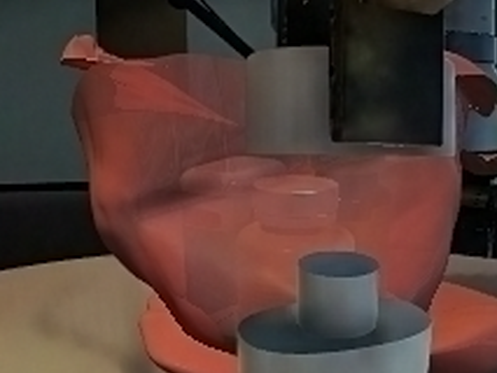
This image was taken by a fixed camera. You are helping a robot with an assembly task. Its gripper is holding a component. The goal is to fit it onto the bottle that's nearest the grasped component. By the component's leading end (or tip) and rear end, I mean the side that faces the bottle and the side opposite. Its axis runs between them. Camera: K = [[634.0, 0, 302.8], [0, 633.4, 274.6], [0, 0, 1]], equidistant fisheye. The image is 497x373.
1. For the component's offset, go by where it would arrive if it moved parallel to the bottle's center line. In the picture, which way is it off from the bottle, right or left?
right

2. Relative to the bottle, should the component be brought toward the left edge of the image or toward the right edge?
It should be brought toward the left edge.

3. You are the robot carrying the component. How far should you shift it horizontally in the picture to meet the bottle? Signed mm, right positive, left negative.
-2.5 mm

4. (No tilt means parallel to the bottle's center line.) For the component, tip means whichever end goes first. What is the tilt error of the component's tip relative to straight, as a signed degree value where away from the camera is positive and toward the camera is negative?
-8°

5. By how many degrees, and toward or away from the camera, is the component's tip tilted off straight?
8 degrees, toward the camera.
